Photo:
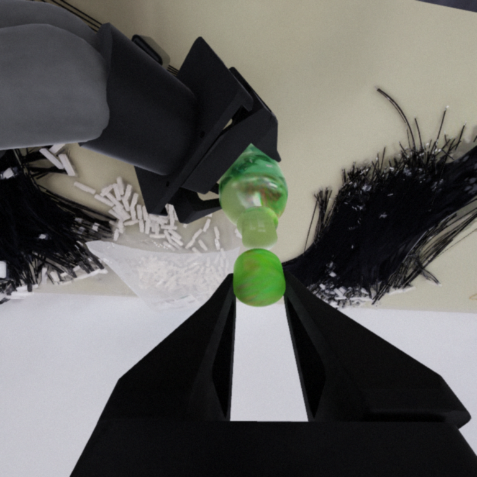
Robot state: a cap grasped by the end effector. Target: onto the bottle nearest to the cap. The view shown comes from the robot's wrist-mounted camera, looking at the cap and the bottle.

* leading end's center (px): [257, 267]
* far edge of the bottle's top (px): [261, 252]
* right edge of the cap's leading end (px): [281, 265]
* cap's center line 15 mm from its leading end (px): [258, 284]
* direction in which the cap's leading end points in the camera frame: [0.03, -0.50, 0.87]
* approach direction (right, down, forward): [-0.01, -0.67, 0.75]
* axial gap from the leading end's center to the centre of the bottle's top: 19 mm
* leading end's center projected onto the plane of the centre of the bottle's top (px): [255, 246]
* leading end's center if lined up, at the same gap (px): [262, 260]
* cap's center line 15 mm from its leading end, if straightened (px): [259, 288]

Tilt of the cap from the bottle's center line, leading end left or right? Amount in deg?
0°

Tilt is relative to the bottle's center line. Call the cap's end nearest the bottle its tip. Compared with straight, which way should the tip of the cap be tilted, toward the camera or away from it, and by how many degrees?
Toward the camera, 12°

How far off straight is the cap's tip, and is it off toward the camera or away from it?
12°, away from the camera

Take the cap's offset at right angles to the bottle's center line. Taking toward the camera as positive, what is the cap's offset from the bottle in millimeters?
-6 mm

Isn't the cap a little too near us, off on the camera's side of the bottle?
No
